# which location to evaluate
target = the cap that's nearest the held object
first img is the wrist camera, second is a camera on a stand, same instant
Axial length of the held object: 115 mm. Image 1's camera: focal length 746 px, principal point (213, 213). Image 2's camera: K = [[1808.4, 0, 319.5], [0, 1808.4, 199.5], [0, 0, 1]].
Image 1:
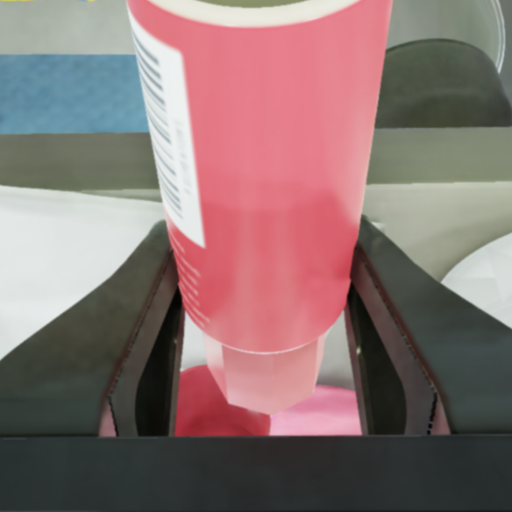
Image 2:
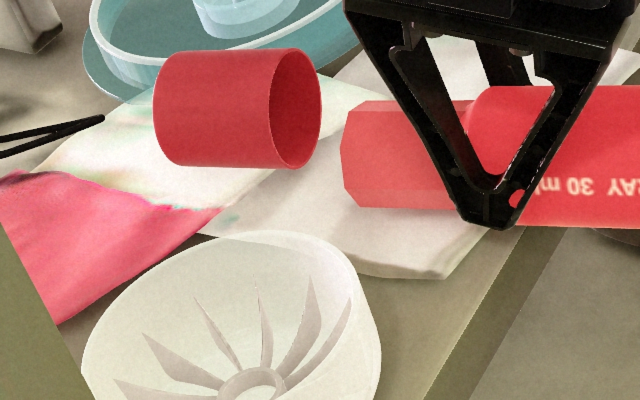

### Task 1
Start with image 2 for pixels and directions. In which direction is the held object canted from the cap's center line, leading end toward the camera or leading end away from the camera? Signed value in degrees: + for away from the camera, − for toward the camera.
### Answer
1
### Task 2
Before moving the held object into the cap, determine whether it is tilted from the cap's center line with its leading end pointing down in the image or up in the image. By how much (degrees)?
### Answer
0°
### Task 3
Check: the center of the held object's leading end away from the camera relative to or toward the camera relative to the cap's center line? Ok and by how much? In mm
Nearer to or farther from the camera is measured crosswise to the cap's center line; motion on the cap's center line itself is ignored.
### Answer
Toward, 11.4 mm
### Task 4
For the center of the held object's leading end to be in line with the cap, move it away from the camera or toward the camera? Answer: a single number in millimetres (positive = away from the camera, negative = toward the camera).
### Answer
11.4
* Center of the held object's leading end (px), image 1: (265, 361)
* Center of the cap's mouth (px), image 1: (208, 420)
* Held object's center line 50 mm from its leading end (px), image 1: (262, 239)
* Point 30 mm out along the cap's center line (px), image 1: (197, 368)
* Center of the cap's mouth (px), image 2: (295, 108)
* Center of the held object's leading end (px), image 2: (362, 153)
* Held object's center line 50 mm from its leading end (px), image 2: (540, 155)
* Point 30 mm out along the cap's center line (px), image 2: (394, 108)
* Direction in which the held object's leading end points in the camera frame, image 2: [-0.89, -0.02, 0.45]
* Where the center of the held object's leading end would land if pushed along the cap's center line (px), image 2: (276, 152)
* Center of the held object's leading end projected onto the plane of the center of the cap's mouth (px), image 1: (267, 406)
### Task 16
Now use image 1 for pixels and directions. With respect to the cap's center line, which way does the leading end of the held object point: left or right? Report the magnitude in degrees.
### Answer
Left, 1°
